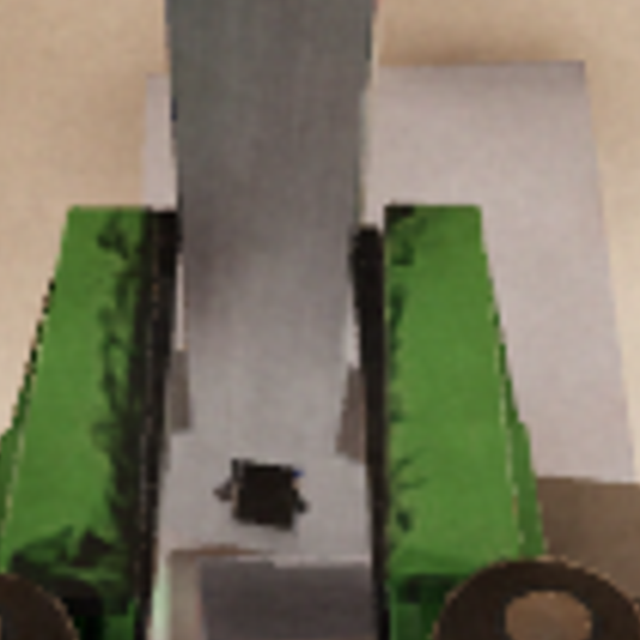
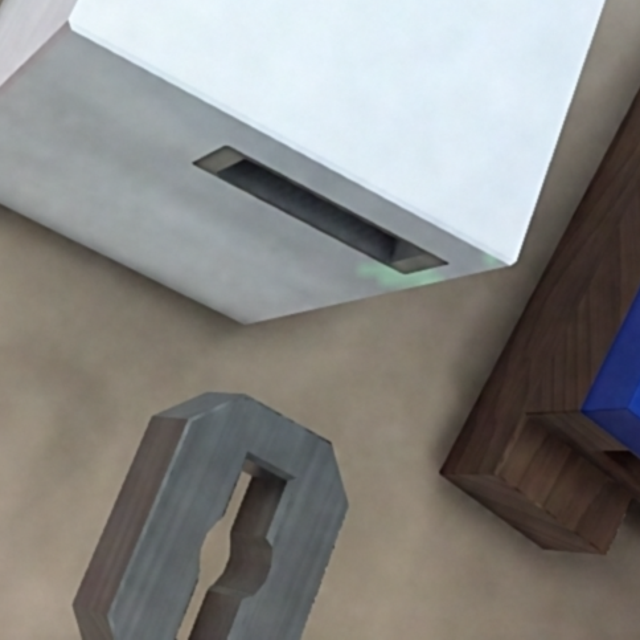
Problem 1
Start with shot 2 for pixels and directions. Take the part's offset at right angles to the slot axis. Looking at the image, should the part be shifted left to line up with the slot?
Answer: Yes

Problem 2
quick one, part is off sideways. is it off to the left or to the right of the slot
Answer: to the right

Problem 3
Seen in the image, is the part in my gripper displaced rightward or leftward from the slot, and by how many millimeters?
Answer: Rightward, 2.9 mm

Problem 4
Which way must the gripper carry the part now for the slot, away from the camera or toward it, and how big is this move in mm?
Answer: Toward the camera, 2.9 mm.

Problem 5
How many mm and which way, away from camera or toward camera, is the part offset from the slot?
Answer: 2.9 mm away from the camera.

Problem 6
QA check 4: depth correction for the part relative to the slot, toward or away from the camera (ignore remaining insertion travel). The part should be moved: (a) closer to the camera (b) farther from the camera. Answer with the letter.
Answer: a
